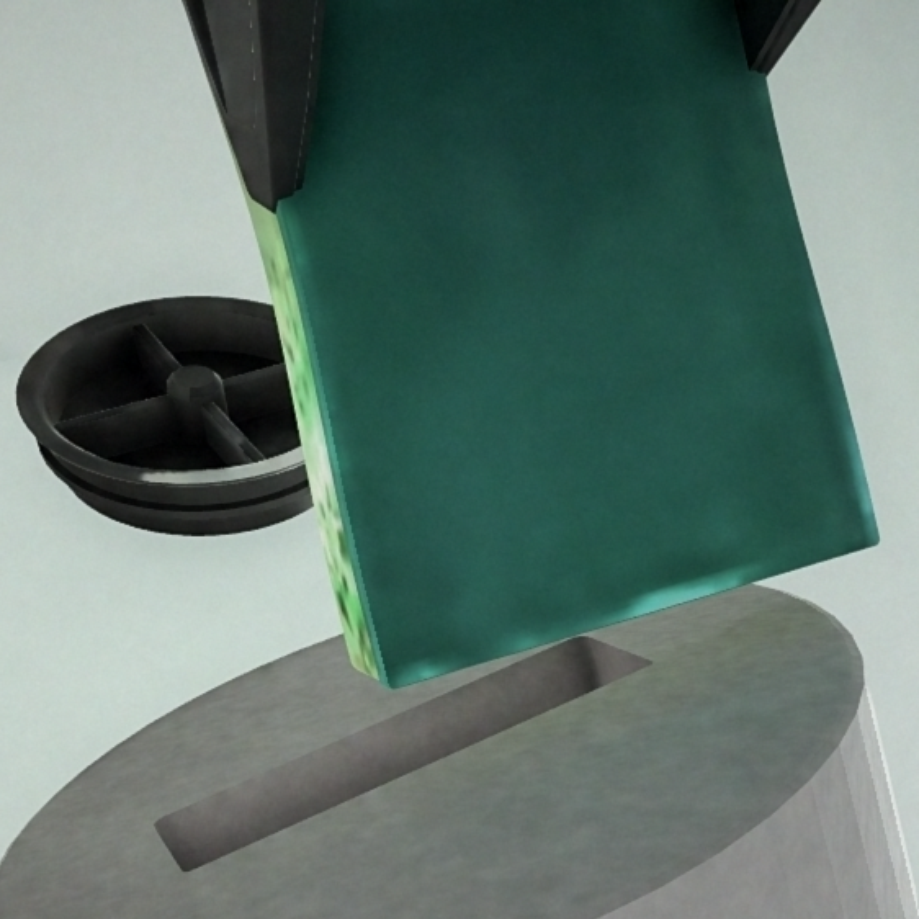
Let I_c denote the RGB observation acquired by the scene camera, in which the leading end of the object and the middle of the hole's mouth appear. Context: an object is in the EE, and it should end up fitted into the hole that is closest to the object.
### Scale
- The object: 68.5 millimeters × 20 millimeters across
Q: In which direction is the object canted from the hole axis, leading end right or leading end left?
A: left
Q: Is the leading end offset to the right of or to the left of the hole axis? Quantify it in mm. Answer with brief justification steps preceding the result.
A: Leading end at (612, 611), hole at (399, 743)
Gap along the axis ≈ 9.6 mm
Pushed straight in, it lands at (630, 676)
Its miss has a component of 239.9 px right
Scale that way ≈ 7.43 px/mm
Offset = 239.9 / 7.43 = 32.3 mm
Final answer: 32.3 mm right
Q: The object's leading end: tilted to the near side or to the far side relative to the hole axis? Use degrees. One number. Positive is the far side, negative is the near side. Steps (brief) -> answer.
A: If it were straight, the object would be seen about 71° from end-on
It's seen about 80° from end-on
Its back end leans 80 - 71 = 9° to the far side, so its leading end points to the near side
Final answer: -9
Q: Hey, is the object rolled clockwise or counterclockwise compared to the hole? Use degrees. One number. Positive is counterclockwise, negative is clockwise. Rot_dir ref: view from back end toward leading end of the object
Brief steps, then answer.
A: Across its leading end, its midline runs from (369, 684) to (841, 542)
Matched to the hole, that would run from (374, 686) to (830, 542)
So it's rolled about 4° clockwise
Final answer: -4
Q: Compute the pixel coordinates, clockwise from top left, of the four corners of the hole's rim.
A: (150, 822), (581, 634), (656, 662), (184, 873)
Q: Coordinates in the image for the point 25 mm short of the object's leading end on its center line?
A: (568, 427)
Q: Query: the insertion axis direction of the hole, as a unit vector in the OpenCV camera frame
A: [0.32, 0.91, 0.27]
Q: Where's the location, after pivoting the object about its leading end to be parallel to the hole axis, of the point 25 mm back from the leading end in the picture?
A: (562, 433)
